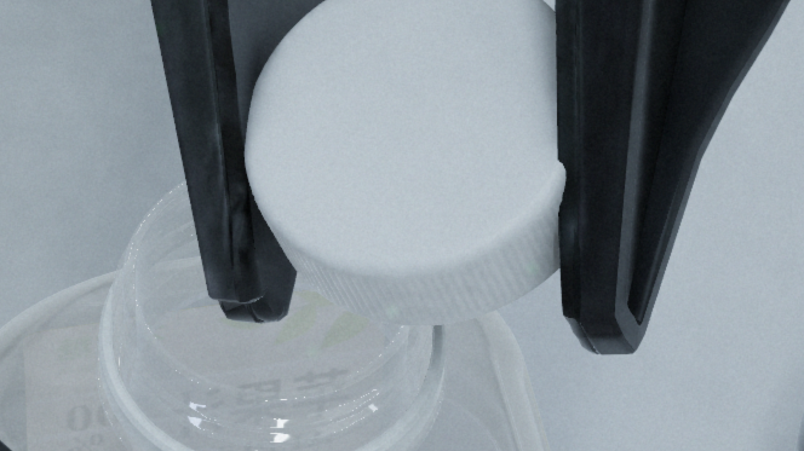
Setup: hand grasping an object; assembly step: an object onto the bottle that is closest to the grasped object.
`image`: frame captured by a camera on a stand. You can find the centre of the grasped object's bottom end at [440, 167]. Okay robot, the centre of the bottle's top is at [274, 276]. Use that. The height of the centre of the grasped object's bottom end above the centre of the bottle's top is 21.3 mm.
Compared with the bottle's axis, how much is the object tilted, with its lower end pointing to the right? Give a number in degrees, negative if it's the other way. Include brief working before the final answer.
Lower end at [440, 167]
10 mm back along its center line: [417, 124]
If it were straight, that would be at [445, 111]
The difference has a component of 27.3 px to the left
At about 9.23 px/mm, that's 27.3 / 9.23 = 3.0 mm
Its top leans asin(3.0 / 10) = 17° that way, so its lower end points to the right
So: 17

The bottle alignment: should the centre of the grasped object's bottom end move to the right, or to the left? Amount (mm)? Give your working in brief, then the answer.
Lower end at [440, 167], bottle at [274, 276]
Gap along the axis ≈ 21.3 mm
Pushed straight on, it lands at [430, 280]
Its miss has a component of 155.9 px to the right
Scale that way ≈ 8.71 px/mm
Offset = 155.9 / 8.71 = 17.9 mm
So: left, 17.9 mm

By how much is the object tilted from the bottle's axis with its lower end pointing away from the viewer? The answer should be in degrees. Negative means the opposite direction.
9

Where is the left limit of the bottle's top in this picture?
[121, 266]

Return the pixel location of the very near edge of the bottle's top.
[264, 402]

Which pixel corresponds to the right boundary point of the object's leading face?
[614, 152]

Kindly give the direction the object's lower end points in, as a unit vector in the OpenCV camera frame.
[0.29, 0.48, 0.83]

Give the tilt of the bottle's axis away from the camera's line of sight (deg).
36°
